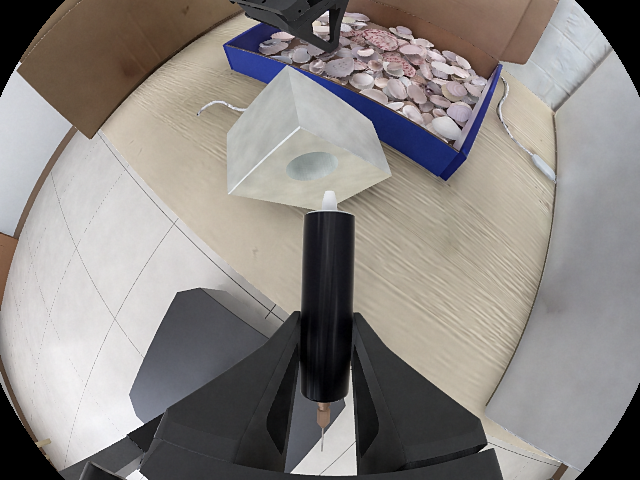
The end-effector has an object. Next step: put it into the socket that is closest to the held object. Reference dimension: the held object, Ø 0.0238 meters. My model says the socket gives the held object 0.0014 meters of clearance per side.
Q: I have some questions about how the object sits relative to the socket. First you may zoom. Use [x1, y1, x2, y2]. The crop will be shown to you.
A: [160, 70, 520, 430]
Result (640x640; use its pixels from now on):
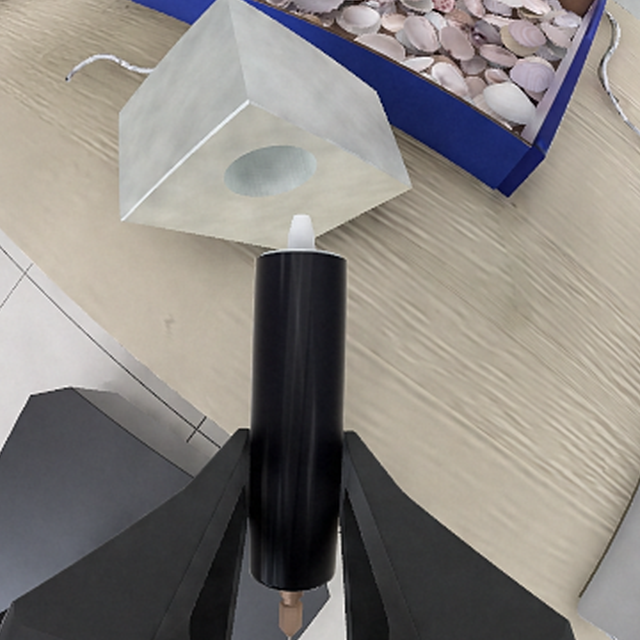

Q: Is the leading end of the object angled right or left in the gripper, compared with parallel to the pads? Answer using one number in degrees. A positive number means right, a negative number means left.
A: 0

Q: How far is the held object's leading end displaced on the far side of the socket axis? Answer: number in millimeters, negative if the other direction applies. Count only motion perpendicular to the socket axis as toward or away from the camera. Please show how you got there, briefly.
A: Leading end at (301, 217), socket at (270, 173)
Gap along the axis ≈ 16.1 mm
Pushed straight in, it lands at (289, 166)
Its miss has a component of 2.5 px to the near side
Scale that way ≈ 1.84 px/mm
Offset = 2.5 / 1.84 = 1.4 mm
Answer: -1.4

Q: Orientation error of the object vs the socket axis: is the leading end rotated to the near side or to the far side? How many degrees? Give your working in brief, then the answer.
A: If it were straight, the object would be seen about 65° from end-on
It's seen about 73° from end-on
Its rear end leans 73 - 65 = 8° to the far side, so its leading end points to the near side
Answer: 8° to the near side

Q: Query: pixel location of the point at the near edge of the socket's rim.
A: (263, 147)

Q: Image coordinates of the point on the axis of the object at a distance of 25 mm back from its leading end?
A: (299, 311)

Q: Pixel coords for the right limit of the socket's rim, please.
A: (316, 163)

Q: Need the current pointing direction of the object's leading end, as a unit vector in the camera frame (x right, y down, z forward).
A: [0.02, -1.00, 0.10]

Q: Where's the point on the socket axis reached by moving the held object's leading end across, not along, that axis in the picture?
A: (281, 223)
